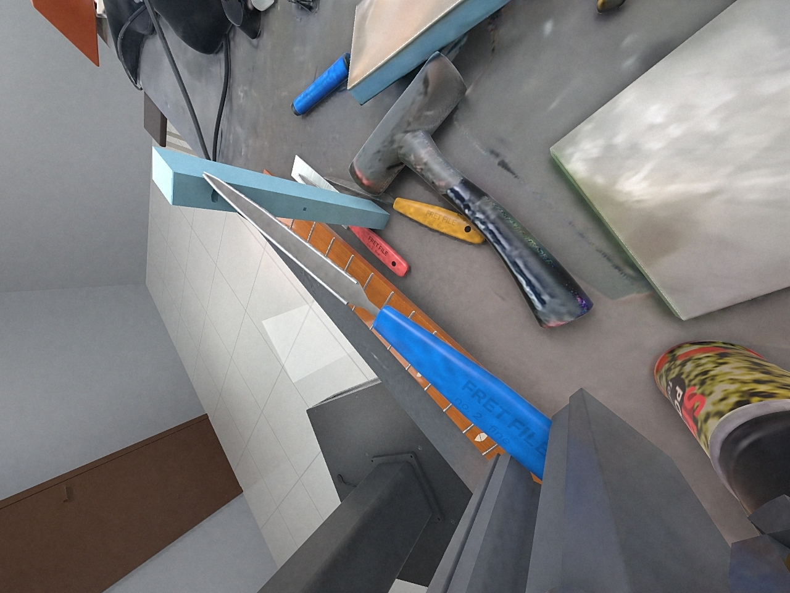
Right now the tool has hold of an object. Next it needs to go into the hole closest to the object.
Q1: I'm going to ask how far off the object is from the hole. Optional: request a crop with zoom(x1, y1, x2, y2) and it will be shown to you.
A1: zoom(170, 120, 280, 230)
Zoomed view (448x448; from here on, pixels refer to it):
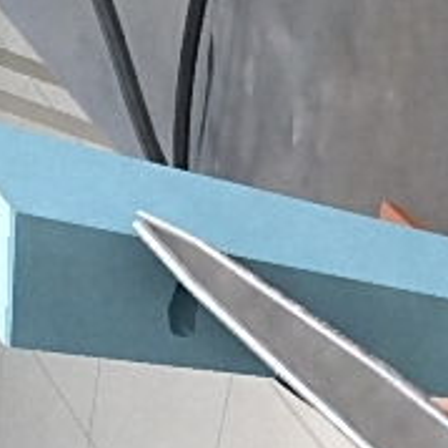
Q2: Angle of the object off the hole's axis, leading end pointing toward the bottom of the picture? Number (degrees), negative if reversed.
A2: -5
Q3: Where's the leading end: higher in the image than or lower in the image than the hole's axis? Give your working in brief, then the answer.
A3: Leading end at (140, 221), hole at (182, 305)
Gap along the axis ≈ 0.9 mm
Pushed straight in, it lands at (137, 218)
Its miss has a component of 100.0 px toward the top of the picture
Scale that way ≈ 9.19 px/mm
Offset = 100.0 / 9.19 = 10.9 mm
Answer: higher
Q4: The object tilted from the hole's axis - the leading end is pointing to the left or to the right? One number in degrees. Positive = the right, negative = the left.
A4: -7
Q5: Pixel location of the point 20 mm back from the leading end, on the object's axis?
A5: (242, 304)
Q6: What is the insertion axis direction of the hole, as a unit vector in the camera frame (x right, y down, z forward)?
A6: [-0.68, -0.62, 0.39]
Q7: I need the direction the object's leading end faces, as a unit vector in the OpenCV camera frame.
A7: [-0.76, -0.59, 0.26]
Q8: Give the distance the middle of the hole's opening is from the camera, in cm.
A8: 16.5 cm
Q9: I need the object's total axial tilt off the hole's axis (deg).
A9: 9
